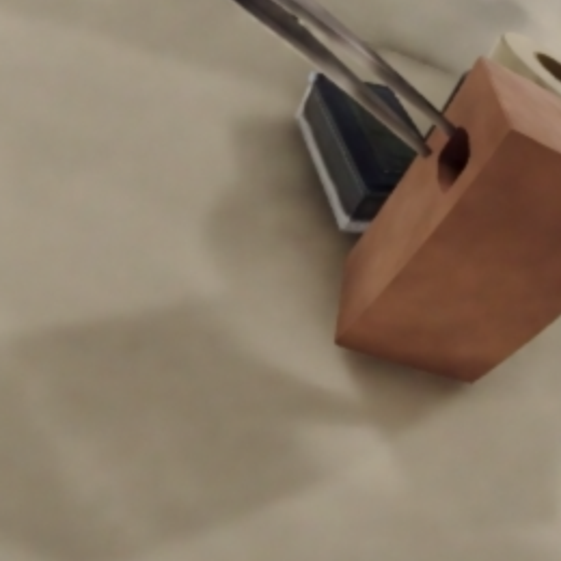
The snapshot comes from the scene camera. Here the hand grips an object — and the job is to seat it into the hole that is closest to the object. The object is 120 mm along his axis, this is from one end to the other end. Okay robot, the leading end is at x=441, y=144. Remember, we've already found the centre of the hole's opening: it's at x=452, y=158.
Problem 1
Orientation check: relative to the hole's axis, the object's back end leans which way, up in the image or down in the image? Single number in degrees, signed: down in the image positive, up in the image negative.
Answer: -17
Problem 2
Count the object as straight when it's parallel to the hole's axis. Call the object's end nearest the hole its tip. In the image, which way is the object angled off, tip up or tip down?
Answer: Tip down
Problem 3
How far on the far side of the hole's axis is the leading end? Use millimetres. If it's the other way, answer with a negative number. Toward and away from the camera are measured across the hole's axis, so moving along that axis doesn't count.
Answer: 1.0
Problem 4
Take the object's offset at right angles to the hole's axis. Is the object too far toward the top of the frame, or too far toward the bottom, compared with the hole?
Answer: Too far toward the top
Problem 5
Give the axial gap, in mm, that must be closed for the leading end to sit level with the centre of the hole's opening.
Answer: 2.5 mm
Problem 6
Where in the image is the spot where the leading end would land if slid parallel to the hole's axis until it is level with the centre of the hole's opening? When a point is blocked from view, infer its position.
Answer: x=453, y=149
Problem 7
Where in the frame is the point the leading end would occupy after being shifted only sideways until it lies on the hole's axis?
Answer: x=440, y=153
